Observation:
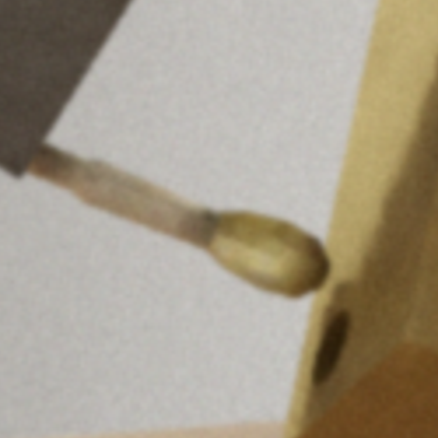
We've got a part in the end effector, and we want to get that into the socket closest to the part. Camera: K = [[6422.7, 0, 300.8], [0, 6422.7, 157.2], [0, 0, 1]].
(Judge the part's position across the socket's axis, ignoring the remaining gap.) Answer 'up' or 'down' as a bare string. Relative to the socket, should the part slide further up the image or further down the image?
down
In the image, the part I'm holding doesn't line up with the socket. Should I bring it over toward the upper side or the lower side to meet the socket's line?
lower
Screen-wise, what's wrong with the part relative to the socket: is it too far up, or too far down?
It's too far up on the screen.
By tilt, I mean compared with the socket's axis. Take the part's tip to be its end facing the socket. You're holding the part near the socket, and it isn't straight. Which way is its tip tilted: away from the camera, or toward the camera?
away
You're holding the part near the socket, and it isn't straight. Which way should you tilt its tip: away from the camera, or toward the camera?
toward
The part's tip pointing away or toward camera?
away
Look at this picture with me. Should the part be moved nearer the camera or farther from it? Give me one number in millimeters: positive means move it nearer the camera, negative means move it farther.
+4.5 mm
